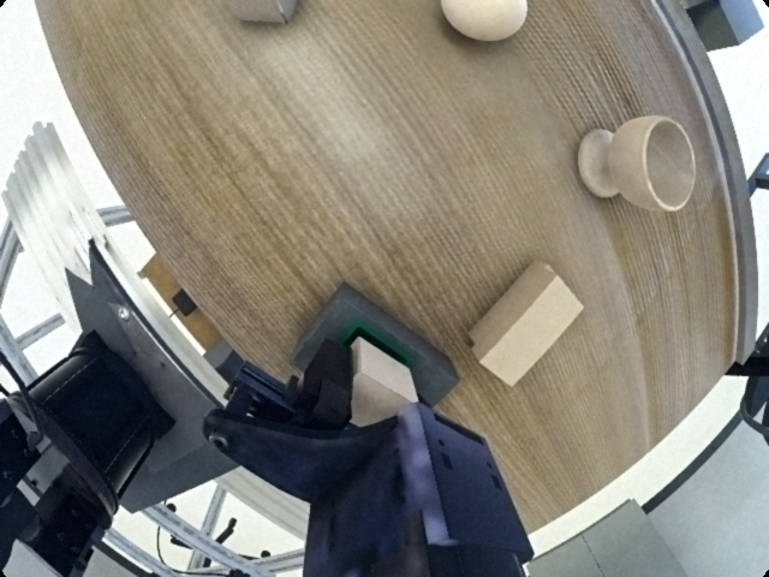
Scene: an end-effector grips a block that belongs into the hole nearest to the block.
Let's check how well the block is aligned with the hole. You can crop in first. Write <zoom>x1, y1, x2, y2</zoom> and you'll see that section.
<zoom>290, 310, 440, 460</zoom>
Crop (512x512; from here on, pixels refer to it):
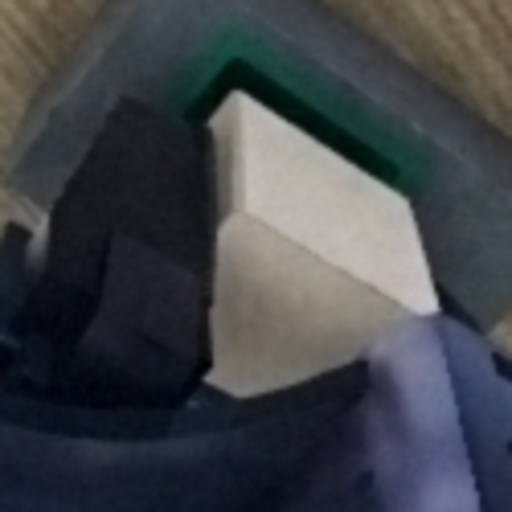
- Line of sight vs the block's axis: 32°
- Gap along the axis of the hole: 0.0121 m
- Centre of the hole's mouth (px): (256, 186)
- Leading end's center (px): (261, 222)
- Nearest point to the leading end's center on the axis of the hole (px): (257, 231)
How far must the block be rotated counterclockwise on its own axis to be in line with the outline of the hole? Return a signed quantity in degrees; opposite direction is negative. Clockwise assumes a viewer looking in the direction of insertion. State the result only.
-1
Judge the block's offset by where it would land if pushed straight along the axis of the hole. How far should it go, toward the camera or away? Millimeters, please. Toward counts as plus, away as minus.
-1.6 mm
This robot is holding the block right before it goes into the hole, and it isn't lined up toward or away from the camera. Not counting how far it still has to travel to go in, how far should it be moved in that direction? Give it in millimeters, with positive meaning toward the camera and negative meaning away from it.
-1.6 mm
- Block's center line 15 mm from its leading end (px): (265, 284)
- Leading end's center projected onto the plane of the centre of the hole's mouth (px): (259, 177)
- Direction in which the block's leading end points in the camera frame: [-0.08, -0.29, 0.95]
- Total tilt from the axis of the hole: 1°
